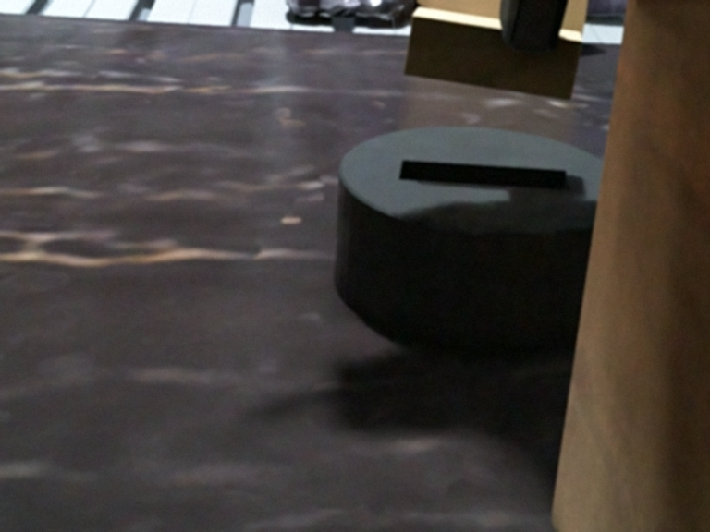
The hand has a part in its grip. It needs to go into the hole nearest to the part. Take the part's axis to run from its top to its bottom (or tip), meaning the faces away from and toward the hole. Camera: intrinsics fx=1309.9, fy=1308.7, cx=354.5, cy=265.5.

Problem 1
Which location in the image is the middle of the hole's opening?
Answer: [483, 174]
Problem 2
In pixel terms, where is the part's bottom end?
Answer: [487, 82]
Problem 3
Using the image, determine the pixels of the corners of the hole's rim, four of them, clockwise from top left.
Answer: [398, 159], [566, 170], [572, 190], [398, 179]
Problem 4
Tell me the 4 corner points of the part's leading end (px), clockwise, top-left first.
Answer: [406, 65], [568, 90], [572, 101], [404, 75]
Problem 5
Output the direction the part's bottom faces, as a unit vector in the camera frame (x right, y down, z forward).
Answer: [-0.14, 0.93, 0.34]
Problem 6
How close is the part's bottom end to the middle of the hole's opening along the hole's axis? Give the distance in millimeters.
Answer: 23.1 mm
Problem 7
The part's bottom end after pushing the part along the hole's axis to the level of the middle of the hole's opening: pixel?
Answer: [478, 169]
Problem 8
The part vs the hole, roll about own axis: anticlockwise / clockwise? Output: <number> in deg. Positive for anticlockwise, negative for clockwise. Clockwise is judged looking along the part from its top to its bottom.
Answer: -3
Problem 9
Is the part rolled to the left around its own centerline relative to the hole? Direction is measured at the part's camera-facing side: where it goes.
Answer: yes
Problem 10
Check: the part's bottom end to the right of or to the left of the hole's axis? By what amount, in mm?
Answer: left, 1.4 mm
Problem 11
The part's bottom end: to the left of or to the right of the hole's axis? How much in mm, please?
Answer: left, 1.4 mm
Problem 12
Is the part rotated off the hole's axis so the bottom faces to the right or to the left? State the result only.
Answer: left
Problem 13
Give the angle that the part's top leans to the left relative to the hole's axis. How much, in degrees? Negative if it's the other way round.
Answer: -4
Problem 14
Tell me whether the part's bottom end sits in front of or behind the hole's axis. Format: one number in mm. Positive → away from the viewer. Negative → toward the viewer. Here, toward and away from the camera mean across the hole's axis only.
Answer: 3.5
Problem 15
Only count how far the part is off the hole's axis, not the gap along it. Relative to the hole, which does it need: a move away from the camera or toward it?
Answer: toward
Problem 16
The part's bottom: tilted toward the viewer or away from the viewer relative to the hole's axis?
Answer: toward
